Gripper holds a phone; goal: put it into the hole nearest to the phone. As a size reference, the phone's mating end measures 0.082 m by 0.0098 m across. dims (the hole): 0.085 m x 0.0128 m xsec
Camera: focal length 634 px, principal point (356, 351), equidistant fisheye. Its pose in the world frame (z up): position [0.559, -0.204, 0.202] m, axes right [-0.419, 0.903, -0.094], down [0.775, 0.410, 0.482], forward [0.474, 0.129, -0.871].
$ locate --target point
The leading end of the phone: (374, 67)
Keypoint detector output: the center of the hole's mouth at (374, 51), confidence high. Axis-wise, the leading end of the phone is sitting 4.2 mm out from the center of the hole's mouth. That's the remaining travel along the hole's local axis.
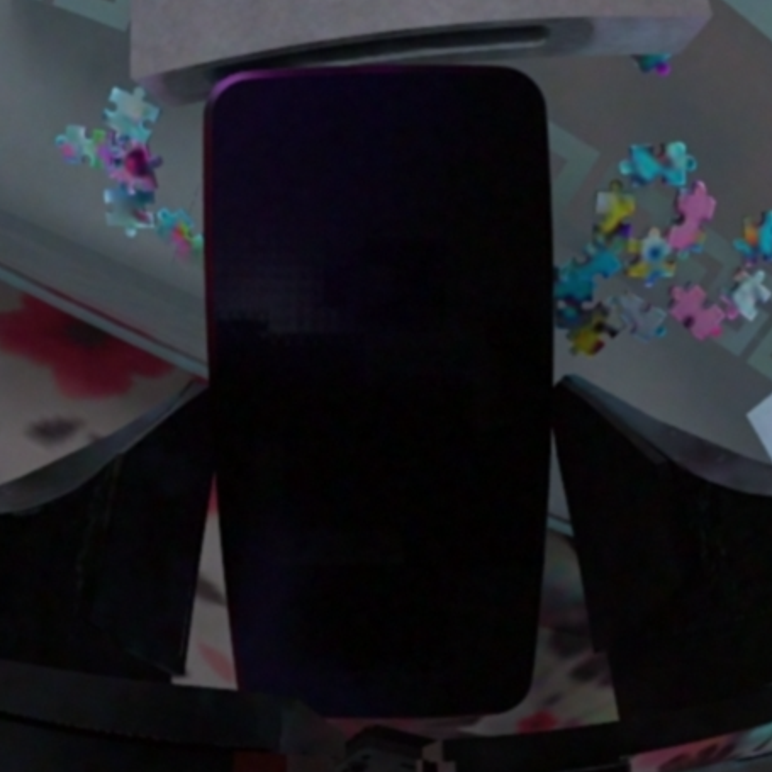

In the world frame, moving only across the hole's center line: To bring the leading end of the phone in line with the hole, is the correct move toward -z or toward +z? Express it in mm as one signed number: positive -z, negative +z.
-0.2
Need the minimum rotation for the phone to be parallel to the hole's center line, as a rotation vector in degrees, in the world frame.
[0, -4, 4]
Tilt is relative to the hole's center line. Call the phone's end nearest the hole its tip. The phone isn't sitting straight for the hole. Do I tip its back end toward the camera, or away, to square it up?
Toward
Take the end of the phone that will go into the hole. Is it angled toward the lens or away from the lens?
Toward the lens
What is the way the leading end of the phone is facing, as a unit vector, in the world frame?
[-0.81, -0.44, -0.39]
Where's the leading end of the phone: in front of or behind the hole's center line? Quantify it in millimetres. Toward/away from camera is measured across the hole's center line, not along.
0.2 mm behind
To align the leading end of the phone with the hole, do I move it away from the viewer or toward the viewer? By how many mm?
0.2 mm toward
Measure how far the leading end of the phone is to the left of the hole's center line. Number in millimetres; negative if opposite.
0.3
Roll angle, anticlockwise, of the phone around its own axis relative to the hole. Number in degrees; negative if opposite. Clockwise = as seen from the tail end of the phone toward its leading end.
-7
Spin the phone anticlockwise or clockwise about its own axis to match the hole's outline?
Anticlockwise
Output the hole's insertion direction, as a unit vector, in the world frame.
[-0.75, -0.49, -0.44]
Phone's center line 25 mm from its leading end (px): (377, 167)
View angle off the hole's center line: 65 degrees
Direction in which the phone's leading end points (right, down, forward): [-0.02, -0.99, -0.10]
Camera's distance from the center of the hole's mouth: 15.8 cm
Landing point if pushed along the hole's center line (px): (373, 51)
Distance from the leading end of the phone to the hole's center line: 0.4 mm
